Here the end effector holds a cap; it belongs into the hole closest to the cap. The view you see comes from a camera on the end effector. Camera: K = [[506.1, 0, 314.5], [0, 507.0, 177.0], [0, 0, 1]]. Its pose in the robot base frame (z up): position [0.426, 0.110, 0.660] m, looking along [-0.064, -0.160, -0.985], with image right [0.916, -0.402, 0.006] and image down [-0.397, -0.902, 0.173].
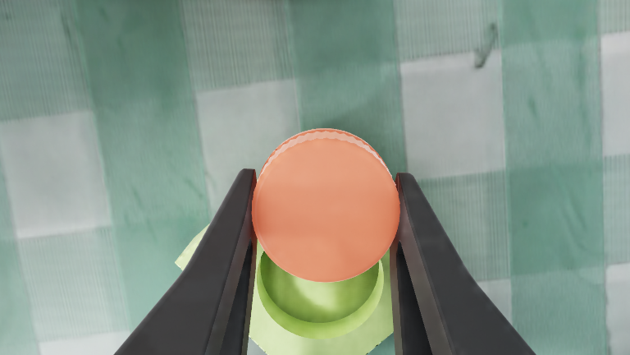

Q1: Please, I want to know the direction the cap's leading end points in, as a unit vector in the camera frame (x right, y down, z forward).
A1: [0.00, -0.19, 0.98]

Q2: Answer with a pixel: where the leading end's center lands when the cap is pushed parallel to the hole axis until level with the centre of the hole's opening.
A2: (323, 187)

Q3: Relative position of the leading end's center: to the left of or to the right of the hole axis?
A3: right

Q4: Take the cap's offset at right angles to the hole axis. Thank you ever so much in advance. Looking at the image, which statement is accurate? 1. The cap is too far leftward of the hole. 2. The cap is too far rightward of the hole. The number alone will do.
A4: 2

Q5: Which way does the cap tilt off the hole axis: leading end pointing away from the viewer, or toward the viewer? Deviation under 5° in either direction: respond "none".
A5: none

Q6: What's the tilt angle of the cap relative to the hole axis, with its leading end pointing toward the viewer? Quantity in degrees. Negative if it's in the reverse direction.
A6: +1

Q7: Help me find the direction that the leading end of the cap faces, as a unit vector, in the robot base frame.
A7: [0.01, 0.01, -1.00]

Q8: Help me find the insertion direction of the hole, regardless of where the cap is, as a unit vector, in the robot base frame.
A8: [0.00, 0.00, -1.00]

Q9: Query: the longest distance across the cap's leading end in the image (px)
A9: 135

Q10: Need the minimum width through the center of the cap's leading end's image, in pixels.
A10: 131

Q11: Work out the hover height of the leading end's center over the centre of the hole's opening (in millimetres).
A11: 10.6

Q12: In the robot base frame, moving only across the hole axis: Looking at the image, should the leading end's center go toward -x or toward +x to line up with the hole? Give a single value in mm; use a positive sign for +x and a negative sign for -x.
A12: -11.1

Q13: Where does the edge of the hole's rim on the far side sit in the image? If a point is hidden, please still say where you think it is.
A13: (324, 339)

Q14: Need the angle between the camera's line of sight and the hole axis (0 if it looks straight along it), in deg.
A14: 21

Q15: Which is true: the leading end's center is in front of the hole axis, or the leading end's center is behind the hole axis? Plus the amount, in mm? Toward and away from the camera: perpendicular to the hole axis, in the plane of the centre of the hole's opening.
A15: 25.5 mm in front

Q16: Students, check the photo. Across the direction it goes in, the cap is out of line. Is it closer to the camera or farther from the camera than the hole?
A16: Closer

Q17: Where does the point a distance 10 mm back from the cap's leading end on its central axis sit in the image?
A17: (325, 206)

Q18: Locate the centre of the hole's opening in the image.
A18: (320, 280)

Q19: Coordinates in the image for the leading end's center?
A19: (324, 196)

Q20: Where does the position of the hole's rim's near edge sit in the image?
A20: (315, 218)
